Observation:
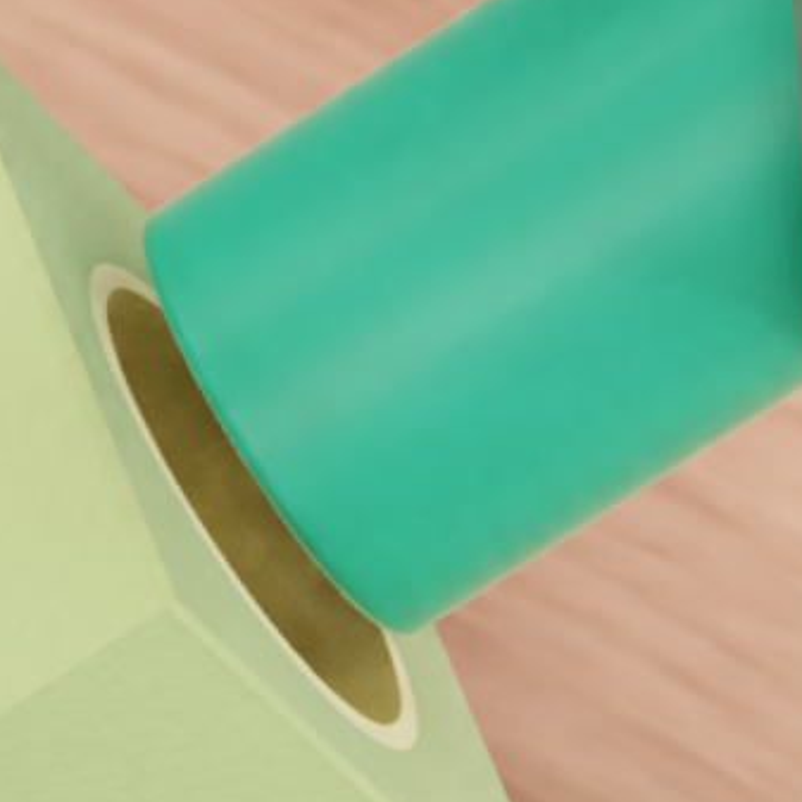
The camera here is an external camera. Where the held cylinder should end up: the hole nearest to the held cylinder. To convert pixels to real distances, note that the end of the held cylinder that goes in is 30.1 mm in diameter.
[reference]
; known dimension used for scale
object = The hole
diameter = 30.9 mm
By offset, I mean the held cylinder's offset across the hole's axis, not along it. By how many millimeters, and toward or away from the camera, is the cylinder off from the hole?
2.0 mm away from the camera.
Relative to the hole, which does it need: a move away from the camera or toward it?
toward
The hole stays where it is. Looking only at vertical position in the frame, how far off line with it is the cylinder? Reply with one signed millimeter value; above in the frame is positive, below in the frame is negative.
+3.2 mm
